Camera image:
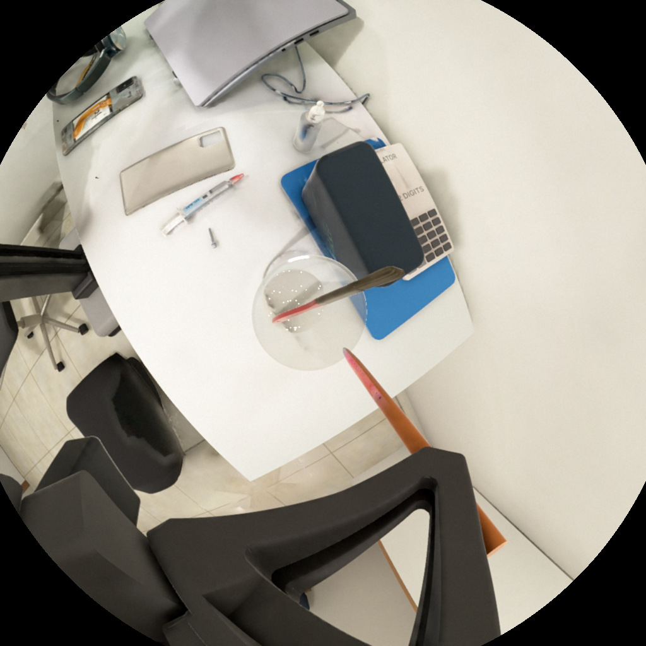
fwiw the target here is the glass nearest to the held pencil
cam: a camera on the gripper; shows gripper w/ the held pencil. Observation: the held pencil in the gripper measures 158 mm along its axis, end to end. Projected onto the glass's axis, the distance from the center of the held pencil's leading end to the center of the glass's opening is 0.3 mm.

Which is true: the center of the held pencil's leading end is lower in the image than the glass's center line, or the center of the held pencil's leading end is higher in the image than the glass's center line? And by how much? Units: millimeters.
lower, 25.8 mm
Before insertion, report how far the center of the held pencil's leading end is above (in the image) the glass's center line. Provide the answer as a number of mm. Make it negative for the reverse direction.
-25.8
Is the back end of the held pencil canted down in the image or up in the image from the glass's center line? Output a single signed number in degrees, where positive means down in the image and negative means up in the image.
3
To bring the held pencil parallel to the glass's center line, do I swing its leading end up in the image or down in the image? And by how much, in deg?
down, 3 degrees
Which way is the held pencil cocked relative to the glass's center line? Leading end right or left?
right
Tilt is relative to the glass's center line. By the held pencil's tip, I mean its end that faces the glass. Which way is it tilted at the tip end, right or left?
right
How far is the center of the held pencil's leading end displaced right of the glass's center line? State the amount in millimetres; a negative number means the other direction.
23.7
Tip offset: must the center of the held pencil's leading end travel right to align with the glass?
no
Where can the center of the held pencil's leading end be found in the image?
[344, 348]
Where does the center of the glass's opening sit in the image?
[312, 314]
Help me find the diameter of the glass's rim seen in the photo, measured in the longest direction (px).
111 px
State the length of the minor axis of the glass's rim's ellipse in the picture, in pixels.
107 px
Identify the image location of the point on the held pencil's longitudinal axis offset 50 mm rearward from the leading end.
[365, 377]
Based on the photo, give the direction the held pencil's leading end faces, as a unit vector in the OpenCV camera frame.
[-0.17, -0.23, 0.96]
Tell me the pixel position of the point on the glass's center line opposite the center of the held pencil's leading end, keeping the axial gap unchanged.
[312, 315]
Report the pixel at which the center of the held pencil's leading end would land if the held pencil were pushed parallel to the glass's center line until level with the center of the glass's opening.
[343, 348]
